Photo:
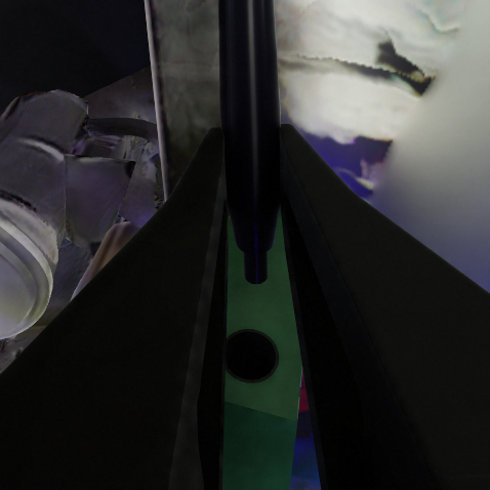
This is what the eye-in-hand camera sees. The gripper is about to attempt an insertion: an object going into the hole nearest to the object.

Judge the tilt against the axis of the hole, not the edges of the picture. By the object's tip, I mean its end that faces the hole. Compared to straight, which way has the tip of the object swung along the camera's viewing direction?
Toward the camera
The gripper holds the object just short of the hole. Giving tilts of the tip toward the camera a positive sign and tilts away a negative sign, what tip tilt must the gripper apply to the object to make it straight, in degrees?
-2°
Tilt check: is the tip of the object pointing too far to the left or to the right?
right
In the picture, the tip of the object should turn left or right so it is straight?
left
